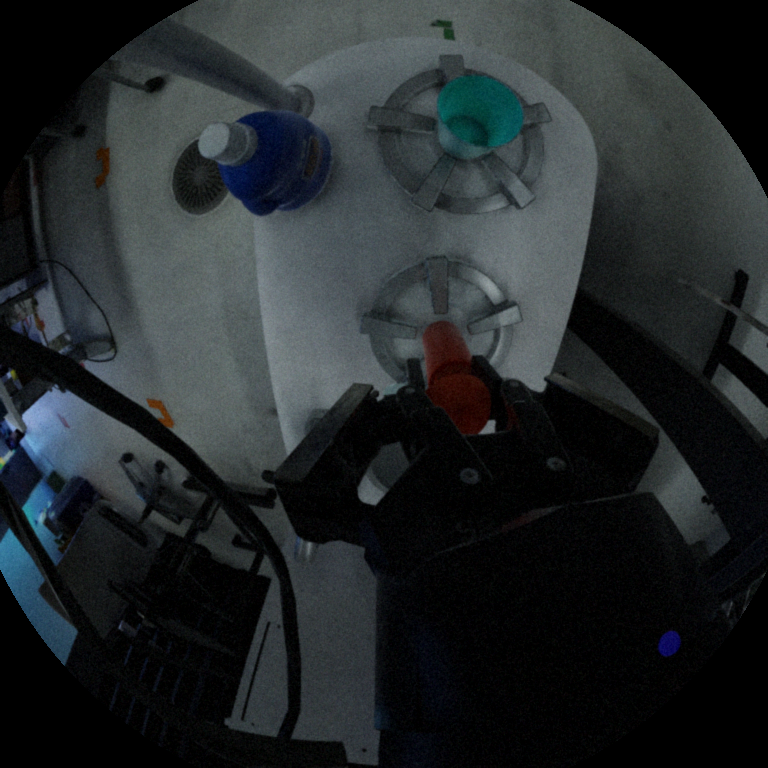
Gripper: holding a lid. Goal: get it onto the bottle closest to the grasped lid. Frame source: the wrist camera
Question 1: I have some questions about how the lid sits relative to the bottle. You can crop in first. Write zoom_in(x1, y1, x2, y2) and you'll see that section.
zoom_in(390, 310, 550, 470)
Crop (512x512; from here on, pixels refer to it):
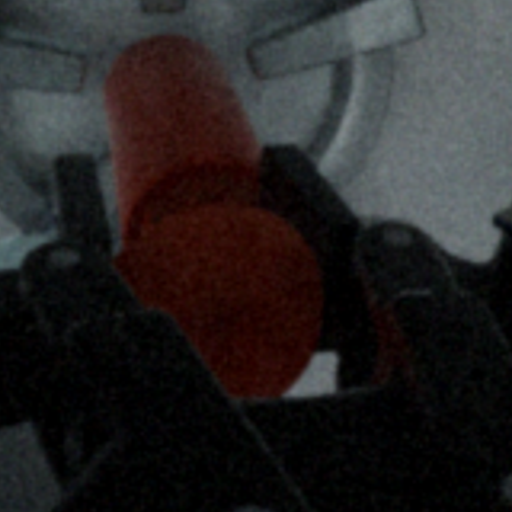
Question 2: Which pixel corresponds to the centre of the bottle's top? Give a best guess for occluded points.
x=212, y=258
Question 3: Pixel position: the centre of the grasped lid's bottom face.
x=208, y=300
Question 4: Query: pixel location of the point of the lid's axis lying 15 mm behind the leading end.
x=228, y=363
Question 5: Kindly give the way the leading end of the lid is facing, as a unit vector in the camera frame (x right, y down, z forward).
[0.00, -0.55, 0.84]
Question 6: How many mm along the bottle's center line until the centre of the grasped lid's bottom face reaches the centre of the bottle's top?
33.3 mm
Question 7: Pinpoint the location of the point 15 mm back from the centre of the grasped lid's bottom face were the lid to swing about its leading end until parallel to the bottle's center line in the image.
x=218, y=363
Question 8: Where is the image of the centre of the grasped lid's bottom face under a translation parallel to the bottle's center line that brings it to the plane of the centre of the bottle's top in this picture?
x=191, y=191
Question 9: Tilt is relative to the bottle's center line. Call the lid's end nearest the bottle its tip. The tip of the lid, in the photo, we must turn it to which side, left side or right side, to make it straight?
right
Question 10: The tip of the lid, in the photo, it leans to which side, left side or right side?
left
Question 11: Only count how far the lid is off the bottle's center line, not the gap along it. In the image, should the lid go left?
No
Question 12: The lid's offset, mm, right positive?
-1.9 mm
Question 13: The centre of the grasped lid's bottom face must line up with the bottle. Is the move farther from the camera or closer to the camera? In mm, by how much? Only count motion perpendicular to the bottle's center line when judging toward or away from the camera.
15.4 mm farther
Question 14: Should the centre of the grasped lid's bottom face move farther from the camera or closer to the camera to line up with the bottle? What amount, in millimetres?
15.4 mm farther
